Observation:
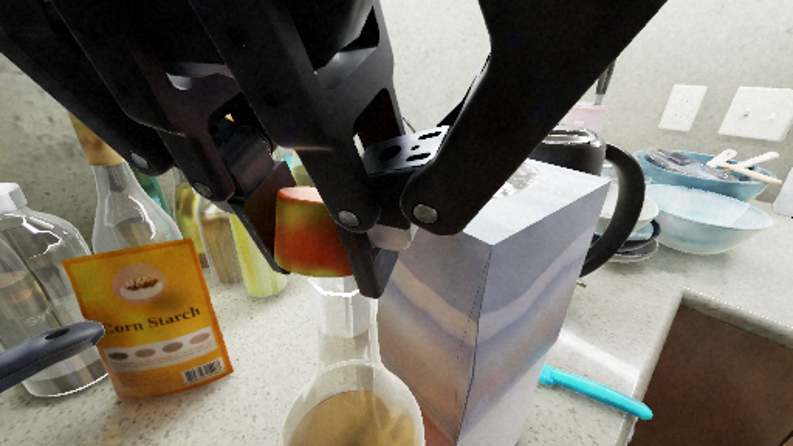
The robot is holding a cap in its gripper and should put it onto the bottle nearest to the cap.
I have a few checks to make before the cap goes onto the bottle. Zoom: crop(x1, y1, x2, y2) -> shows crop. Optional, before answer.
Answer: crop(220, 170, 420, 370)
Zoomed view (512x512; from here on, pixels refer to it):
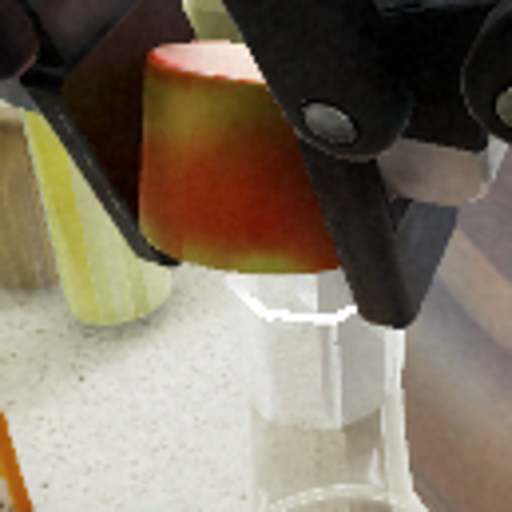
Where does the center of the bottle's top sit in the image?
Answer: (317, 266)
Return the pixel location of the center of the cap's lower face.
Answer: (263, 232)
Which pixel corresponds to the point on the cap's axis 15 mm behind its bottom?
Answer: (273, 121)
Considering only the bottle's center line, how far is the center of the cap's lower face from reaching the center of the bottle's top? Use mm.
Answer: 9.5 mm
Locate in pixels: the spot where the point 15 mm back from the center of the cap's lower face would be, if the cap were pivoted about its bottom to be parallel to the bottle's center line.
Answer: (253, 130)
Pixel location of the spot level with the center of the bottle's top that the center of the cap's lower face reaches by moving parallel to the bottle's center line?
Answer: (269, 291)
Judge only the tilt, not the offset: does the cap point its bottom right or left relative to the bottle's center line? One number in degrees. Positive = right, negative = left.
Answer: -9
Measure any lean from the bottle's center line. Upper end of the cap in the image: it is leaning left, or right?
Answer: right
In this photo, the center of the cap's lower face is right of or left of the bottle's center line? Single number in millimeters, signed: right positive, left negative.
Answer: -6.8
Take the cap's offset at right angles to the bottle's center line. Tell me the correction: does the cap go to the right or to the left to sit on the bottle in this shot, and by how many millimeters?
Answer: To the right, 6.8 millimeters
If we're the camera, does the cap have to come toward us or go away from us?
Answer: away from us
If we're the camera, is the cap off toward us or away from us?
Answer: toward us
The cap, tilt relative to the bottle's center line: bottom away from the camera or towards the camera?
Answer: towards
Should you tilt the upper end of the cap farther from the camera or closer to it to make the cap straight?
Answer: closer
